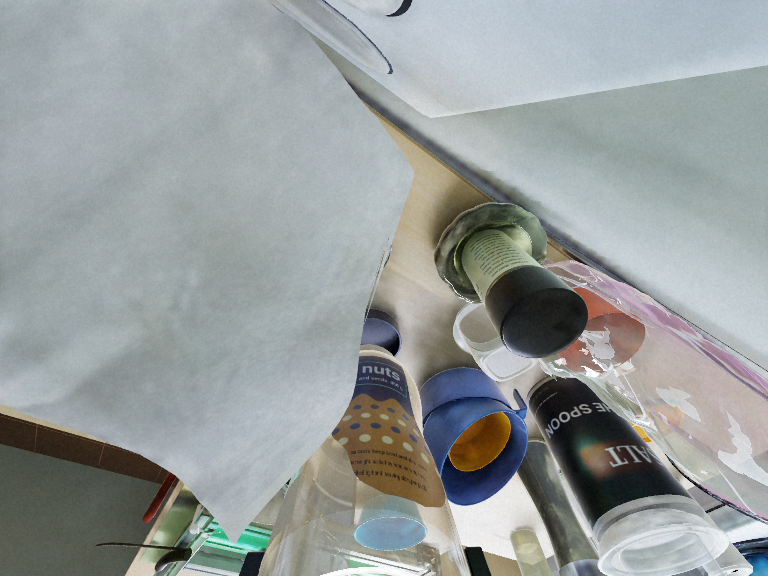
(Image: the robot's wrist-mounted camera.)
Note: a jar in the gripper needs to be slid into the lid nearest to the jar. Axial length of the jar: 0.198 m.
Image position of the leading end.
(368, 373)

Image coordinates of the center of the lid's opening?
(369, 343)

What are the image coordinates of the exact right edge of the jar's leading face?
(399, 374)

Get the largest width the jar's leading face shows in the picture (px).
63 px

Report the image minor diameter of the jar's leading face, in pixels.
59 px

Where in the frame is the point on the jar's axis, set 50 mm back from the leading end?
(367, 401)

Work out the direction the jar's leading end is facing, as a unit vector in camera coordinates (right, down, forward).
[-0.04, -0.15, 0.99]

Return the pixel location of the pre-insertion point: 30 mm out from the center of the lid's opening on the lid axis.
(369, 364)

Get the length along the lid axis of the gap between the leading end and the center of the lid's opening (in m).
0.027 m

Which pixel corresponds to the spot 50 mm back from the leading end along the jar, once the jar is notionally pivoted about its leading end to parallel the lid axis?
(366, 418)

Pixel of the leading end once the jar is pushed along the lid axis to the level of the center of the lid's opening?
(369, 355)

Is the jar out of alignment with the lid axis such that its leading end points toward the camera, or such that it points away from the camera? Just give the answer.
Away

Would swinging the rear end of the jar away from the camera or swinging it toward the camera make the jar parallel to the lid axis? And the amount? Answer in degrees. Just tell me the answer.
Away, 20°

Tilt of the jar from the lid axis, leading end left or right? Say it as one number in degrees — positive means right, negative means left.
0

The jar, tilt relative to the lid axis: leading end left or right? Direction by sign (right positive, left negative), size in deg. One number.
0

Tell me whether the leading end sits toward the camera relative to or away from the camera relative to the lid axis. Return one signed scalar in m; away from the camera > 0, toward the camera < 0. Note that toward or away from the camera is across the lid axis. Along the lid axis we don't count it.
0.016

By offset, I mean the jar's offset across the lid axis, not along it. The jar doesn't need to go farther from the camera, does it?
No, it doesn't.
